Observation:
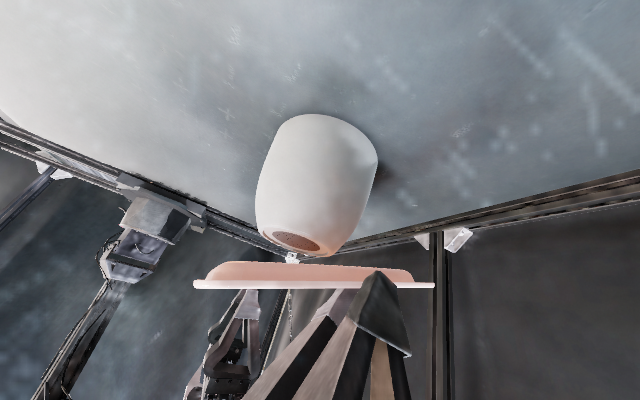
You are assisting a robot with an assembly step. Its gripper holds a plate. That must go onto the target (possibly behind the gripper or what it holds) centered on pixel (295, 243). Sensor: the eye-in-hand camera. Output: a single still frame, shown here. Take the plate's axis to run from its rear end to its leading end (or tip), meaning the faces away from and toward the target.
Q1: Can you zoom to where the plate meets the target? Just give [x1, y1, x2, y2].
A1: [150, 100, 430, 380]
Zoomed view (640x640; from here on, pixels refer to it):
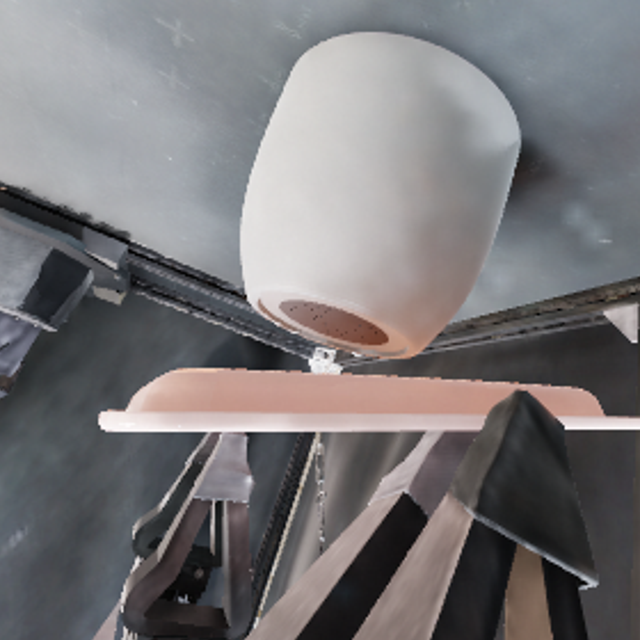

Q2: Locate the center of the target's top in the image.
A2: [332, 328]

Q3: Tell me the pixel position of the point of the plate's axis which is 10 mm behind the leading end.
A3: [311, 417]

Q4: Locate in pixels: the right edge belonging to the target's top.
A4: [417, 356]

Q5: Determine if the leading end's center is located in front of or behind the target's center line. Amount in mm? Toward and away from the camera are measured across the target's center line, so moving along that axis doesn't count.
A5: Unclear from this view: probably between 6.0 mm behind and 23.0 mm behind. A closer look or another angle would help.

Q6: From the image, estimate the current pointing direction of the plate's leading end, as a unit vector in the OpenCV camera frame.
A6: [0.01, -0.93, 0.37]

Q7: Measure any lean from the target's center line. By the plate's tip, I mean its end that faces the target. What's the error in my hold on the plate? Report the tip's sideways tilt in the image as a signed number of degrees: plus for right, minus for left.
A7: -16°

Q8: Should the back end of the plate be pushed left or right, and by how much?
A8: Left, 16°

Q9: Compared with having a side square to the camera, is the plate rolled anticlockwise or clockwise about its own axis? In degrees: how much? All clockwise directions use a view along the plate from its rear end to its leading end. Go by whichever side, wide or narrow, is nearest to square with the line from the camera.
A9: 20 deg clockwise

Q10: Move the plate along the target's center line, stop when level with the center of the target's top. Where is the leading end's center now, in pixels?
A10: [332, 336]

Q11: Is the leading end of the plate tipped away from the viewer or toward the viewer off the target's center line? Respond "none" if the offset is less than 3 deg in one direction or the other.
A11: Toward

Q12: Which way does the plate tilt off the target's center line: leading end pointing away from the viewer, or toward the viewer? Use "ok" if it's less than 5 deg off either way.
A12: ok

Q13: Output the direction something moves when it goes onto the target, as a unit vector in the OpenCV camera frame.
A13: [0.27, -0.85, 0.46]

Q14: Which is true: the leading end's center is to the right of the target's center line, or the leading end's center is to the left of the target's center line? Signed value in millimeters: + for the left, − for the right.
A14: -1.1

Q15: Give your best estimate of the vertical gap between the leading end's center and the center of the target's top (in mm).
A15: 24.4
